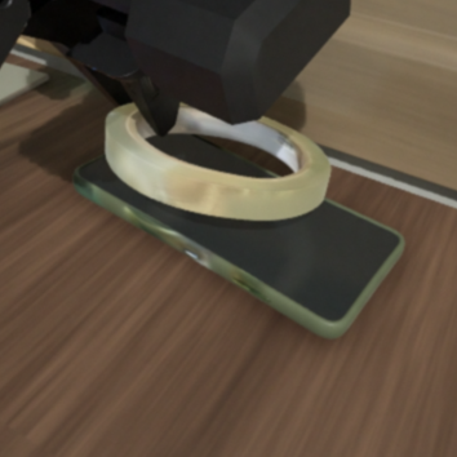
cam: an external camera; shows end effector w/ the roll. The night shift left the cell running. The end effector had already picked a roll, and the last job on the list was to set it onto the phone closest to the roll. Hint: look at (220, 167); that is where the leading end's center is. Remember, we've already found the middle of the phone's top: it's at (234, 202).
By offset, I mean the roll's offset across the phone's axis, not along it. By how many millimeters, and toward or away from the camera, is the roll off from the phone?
4 mm toward the camera.
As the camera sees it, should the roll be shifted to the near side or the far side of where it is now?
the far side
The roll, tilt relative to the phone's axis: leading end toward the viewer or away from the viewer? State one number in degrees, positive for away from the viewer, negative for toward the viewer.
-10
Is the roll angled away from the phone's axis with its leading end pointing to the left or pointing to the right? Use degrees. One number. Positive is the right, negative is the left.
-8
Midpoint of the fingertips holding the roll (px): (156, 123)
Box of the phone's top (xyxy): [65, 119, 413, 332]
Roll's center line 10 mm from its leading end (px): (223, 147)
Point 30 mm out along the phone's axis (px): (237, 151)
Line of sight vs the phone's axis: 52°
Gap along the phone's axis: 24 mm
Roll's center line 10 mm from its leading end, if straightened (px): (220, 148)
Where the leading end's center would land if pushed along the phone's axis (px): (219, 206)
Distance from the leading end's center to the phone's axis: 9 mm
